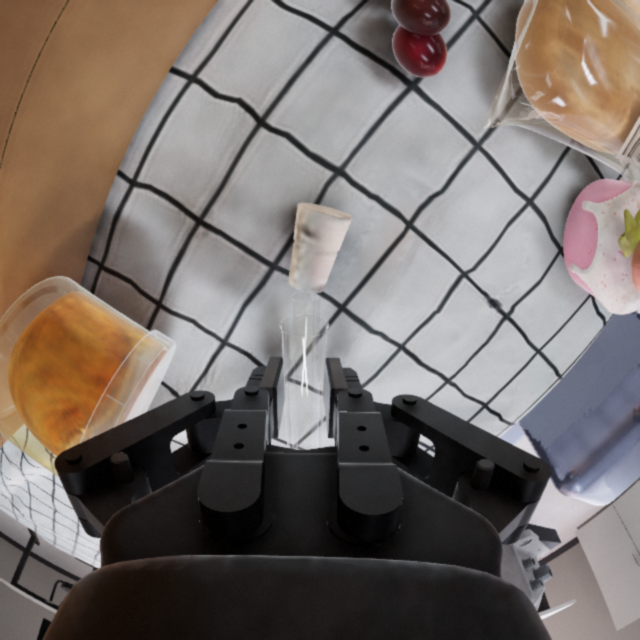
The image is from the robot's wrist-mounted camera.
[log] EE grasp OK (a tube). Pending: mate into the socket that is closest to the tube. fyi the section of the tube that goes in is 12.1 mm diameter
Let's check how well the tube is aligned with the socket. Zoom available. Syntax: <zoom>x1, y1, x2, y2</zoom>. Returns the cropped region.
<zoom>220, 250, 380, 410</zoom>
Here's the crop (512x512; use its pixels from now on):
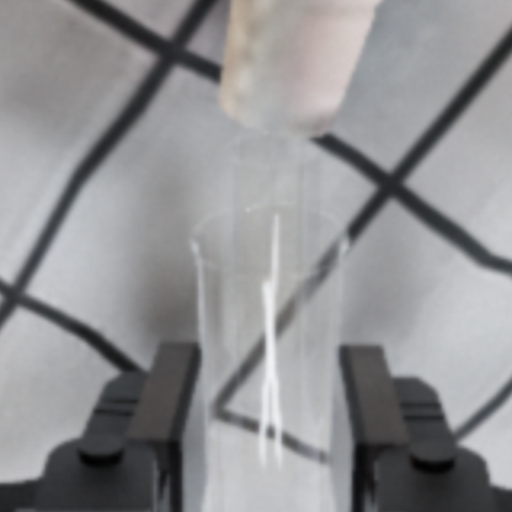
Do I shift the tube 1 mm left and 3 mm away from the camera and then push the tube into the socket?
No. Swing the tube's back end 13° left, pivoting on its leading end. Then make that move, and slide it straight in.
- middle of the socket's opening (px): (274, 113)
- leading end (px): (270, 149)
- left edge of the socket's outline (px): (224, 101)
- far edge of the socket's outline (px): (279, 96)
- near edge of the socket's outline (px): (270, 133)
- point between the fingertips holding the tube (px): (269, 422)
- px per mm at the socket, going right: 7.8
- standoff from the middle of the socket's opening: 4 mm
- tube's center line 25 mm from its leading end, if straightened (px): (230, 313)
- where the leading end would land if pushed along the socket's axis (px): (277, 122)
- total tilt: 13°
